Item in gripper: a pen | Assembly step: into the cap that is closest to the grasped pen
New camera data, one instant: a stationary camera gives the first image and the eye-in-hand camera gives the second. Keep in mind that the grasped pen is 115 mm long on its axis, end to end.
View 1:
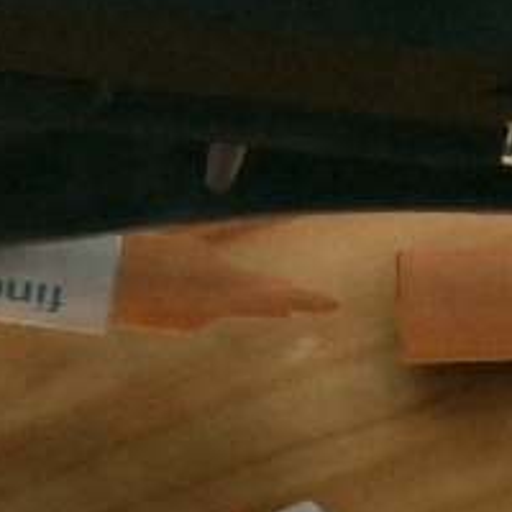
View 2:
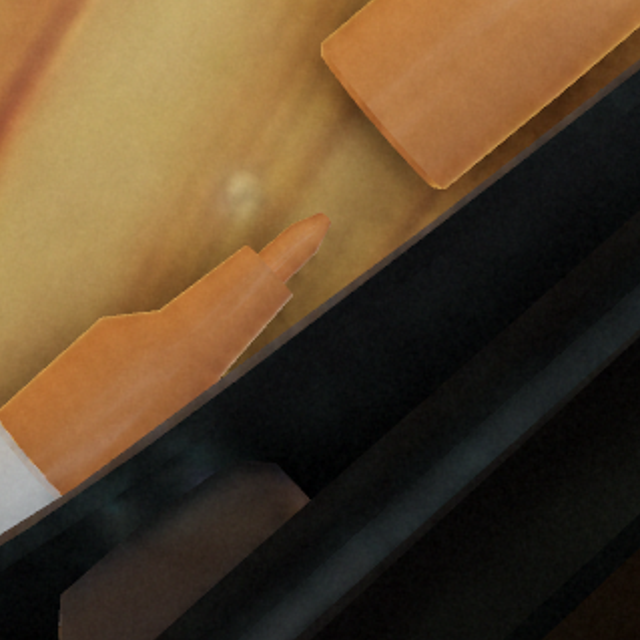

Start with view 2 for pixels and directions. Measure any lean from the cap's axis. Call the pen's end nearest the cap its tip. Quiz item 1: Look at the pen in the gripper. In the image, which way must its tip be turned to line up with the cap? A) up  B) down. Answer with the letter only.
B
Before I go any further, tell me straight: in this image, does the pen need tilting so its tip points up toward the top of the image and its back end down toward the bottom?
No
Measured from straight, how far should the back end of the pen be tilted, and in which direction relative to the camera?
12.2°, away from the camera
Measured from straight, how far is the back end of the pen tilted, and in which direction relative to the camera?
12.2°, toward the camera
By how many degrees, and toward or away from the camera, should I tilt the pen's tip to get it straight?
12.2 degrees, toward the camera.
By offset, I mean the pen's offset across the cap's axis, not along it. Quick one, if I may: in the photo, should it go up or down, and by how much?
Up, 2.7 mm
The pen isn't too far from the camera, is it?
No, it isn't.
